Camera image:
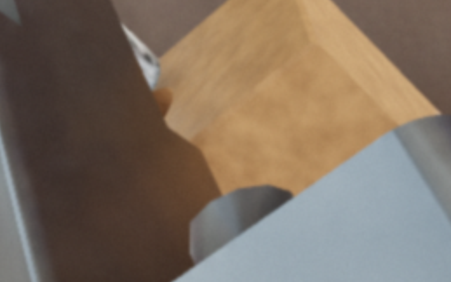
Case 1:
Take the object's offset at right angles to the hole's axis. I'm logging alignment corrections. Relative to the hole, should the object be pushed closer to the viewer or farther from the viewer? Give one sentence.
It should be pushed closer to the viewer.
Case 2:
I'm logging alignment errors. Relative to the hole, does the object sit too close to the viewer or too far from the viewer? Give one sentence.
It sits too far from the viewer.
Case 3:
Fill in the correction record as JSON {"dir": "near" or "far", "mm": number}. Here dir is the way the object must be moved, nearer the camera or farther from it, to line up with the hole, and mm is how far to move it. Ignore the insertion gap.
{"dir": "near", "mm": 5.5}
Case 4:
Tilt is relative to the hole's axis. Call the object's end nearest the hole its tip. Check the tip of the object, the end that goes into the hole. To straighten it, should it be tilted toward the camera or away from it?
Toward the camera
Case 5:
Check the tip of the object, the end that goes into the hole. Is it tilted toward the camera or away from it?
Away from it
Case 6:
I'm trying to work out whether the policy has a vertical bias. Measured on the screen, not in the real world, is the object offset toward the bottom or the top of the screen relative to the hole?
Top
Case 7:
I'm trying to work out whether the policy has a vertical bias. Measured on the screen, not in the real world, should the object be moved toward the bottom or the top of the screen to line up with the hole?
Bottom
